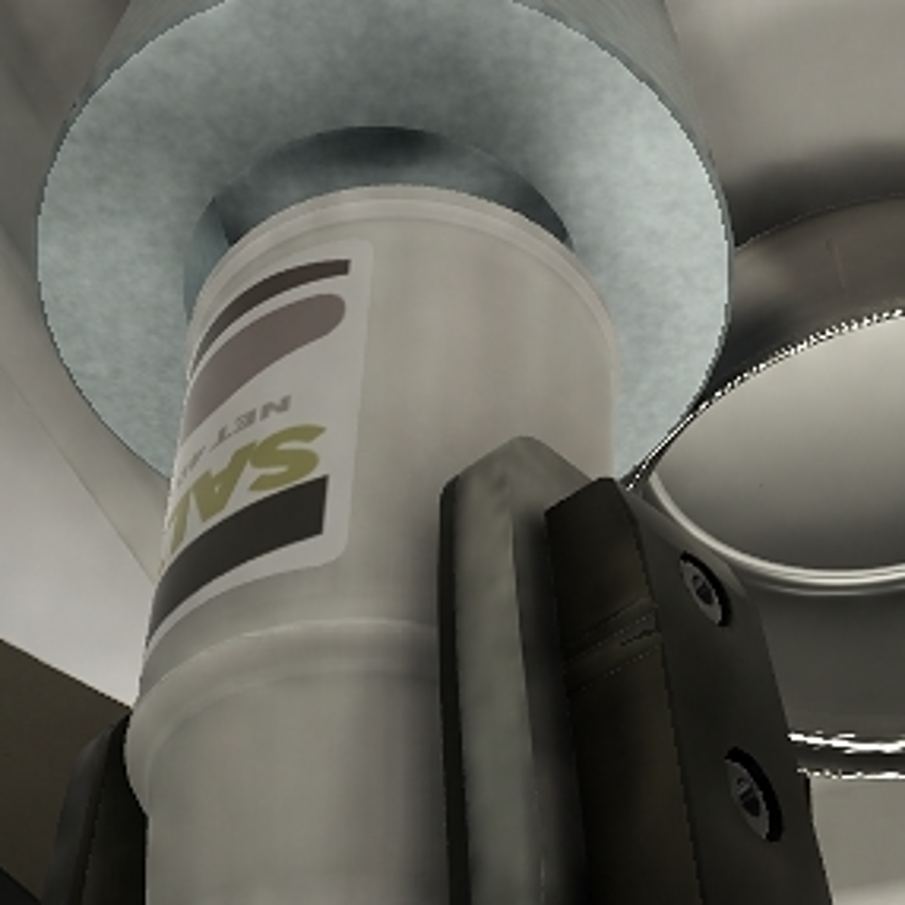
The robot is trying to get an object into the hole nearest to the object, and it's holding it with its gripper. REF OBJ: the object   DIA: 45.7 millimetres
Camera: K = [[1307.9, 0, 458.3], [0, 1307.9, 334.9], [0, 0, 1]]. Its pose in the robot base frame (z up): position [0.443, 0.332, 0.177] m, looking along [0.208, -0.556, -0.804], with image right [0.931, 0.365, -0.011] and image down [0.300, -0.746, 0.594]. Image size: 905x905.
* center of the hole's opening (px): [383, 306]
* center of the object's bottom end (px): [404, 364]
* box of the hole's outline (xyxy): [182, 126, 582, 455]
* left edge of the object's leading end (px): [190, 346]
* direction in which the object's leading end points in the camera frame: [0.02, -0.62, 0.78]
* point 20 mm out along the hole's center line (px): [373, 416]
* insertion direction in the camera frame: [0.01, -0.59, 0.80]
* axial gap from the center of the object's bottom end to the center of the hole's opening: 1.45 cm
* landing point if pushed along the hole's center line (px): [410, 288]
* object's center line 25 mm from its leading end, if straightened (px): [392, 531]
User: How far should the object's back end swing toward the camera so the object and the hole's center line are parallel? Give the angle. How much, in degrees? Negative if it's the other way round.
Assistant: +2
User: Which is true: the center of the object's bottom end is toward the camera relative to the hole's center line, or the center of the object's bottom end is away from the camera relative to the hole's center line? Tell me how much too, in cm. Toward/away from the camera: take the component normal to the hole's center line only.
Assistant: toward, 0.28 cm
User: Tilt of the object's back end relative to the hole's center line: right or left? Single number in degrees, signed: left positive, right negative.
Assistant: 0
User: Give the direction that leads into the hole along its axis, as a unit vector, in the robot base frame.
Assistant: [0.00, 0.00, -1.00]
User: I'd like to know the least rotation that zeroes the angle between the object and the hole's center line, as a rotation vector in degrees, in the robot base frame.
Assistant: [-2, -1, 0]
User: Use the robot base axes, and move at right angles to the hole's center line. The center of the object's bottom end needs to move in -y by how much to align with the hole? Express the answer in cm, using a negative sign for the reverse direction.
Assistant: +0.35
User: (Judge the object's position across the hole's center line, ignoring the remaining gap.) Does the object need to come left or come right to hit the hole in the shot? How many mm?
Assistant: Left, 2.9 mm
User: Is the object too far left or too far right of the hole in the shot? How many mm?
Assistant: Right, 2.9 mm
